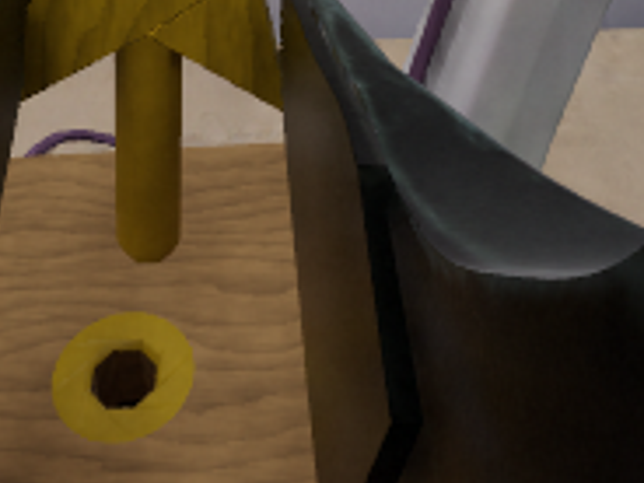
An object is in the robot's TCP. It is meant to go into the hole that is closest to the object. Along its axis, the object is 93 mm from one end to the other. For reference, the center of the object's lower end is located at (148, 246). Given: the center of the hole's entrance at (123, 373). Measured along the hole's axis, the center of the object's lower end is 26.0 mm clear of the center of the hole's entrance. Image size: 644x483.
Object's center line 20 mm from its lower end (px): (148, 137)
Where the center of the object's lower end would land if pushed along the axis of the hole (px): (166, 368)
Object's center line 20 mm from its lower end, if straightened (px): (134, 143)
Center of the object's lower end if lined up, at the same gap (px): (103, 251)
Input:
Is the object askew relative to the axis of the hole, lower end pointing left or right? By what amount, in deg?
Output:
7° left
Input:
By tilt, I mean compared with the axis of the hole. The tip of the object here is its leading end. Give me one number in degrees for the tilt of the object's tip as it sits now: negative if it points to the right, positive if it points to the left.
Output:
+7°
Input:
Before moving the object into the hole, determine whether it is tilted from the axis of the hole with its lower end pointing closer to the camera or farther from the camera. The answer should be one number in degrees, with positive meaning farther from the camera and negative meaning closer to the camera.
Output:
-2
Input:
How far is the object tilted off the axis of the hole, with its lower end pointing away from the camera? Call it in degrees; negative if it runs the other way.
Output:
-2
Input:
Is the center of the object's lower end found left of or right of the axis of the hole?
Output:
Right
